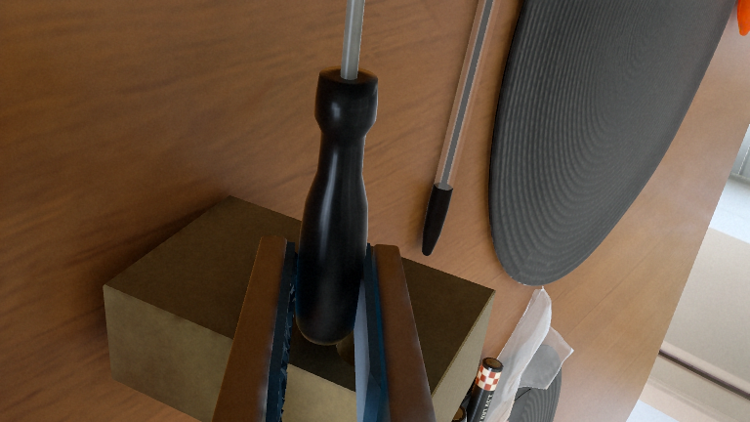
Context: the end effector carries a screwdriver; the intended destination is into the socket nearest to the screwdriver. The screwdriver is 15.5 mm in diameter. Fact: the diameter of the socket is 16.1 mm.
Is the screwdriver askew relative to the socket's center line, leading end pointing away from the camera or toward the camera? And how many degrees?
toward, 1.0°
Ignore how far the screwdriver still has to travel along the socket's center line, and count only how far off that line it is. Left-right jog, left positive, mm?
-11 mm
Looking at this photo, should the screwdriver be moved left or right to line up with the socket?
It should be moved right.
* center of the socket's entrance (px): x=369, y=347
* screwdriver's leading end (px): x=324, y=333
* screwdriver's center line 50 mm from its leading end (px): x=342, y=148
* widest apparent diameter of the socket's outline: 66 px
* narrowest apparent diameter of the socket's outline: 44 px
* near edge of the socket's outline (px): x=367, y=370
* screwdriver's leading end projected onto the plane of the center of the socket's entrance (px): x=323, y=341
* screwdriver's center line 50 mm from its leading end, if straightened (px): x=341, y=149
